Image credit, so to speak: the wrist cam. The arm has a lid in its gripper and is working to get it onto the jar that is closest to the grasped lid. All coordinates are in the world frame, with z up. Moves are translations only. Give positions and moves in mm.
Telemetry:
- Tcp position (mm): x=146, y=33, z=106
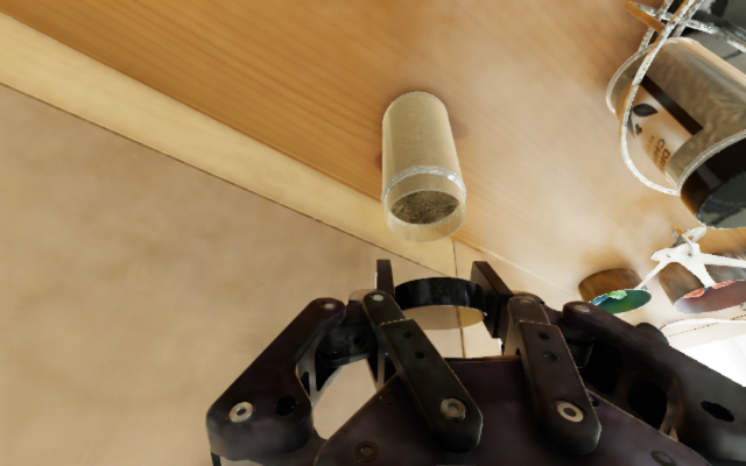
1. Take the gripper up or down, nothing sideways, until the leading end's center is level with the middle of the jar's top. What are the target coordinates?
x=146, y=33, z=76
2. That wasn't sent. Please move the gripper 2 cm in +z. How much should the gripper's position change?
x=0, y=0, z=20
